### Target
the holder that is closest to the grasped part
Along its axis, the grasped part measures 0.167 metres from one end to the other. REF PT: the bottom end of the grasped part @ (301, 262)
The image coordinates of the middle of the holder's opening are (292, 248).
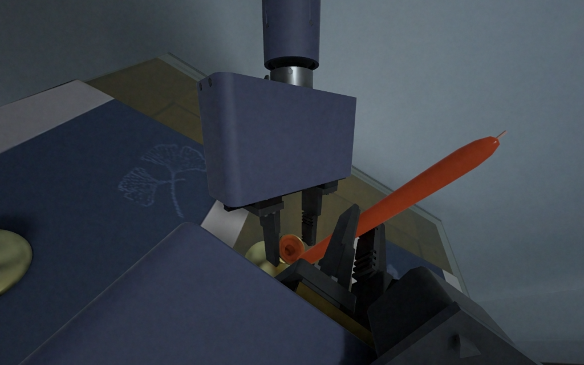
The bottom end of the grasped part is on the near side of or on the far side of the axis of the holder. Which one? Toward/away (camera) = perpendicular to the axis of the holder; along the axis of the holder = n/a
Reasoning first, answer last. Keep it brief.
Leading end at (301, 262), holder at (292, 248)
Gap along the axis ≈ 18.6 mm
Pushed straight in, it lands at (292, 267)
Its miss has a component of 8.6 px to the near side
Scale that way ≈ 0.81 px/mm
Offset = 8.6 / 0.81 = 10.6 mm
Final answer: near side
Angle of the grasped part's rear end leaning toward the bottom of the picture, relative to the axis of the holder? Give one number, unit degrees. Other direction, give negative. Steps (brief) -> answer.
Leading end at (301, 262)
50 mm back along its center line: (330, 243)
If it were straight, that would be at (332, 244)
The difference has a component of 1.8 px toward the top of the picture
At about 1.35 px/mm, that's 1.8 / 1.35 = 1.3 mm
Its rear end leans asin(1.3 / 50) = 1° that way, so its leading end points toward the bottom of the picture
Final answer: -1
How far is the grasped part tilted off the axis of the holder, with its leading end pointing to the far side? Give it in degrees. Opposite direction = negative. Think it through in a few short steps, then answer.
Leading end at (301, 262)
50 mm back along its center line: (330, 243)
If it were straight, that would be at (332, 244)
The difference has a component of 1.8 px to the near side
At about 0.92 px/mm, that's 1.8 / 0.92 = 2.0 mm
Its rear end leans asin(2.0 / 50) = 2° that way, so its leading end points to the far side
Final answer: 2
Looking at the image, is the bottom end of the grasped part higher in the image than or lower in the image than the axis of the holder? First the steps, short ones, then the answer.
Leading end at (301, 262), holder at (292, 248)
Gap along the axis ≈ 18.6 mm
Pushed straight in, it lands at (292, 267)
Its miss has a component of 15.9 px toward the bottom of the picture
Scale that way ≈ 0.99 px/mm
Offset = 15.9 / 0.99 = 16.1 mm
Final answer: lower
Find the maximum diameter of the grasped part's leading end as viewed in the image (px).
13 px
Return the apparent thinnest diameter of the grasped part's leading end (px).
10 px
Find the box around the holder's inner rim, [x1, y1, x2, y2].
[279, 235, 304, 263]
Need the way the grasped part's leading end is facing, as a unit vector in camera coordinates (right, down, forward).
[-0.42, 0.57, 0.70]
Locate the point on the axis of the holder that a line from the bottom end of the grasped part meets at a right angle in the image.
(300, 242)
